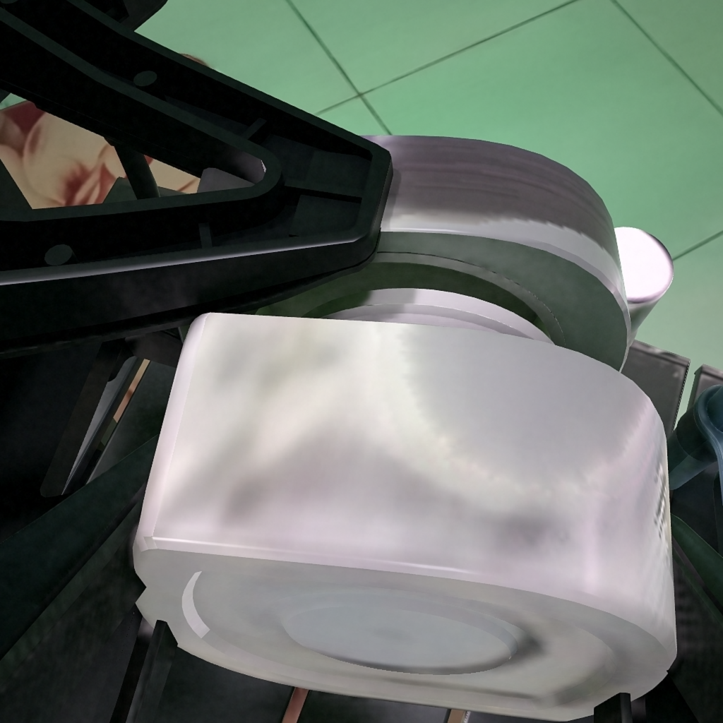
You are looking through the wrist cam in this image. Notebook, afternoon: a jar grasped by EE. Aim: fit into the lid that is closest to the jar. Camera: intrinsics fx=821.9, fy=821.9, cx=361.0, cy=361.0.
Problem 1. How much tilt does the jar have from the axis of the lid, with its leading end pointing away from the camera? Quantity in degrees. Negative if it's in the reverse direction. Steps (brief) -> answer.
If it were straight, the jar would be seen about 58° from end-on
It's seen about 57° from end-on
Its tail end leans 58 - 57 = 1° towards the camera, so its leading end points away from the camera
Answer: +1

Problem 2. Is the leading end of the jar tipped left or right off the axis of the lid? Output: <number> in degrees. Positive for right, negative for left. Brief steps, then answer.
Leading end at [420, 380]
30 mm back along its center line: [394, 622]
If it were straight, that would be at [411, 626]
The difference has a component of 16.3 px left
At about 9.67 px/mm, that's 16.3 / 9.67 = 1.7 mm
Its tail end leans asin(1.7 / 30) = 3° that way, so its leading end points right
Answer: +3

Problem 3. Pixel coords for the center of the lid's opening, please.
[397, 361]

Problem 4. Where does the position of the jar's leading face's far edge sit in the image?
[415, 448]

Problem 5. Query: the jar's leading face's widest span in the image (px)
291 px

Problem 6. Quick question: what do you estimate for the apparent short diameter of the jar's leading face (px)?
160 px

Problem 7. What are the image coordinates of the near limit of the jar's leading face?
[426, 289]

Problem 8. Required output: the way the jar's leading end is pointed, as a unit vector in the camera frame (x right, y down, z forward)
[0.13, -0.82, 0.56]

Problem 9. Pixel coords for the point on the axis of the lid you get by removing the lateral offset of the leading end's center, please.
[396, 378]

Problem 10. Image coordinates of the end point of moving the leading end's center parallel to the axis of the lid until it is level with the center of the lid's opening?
[421, 362]
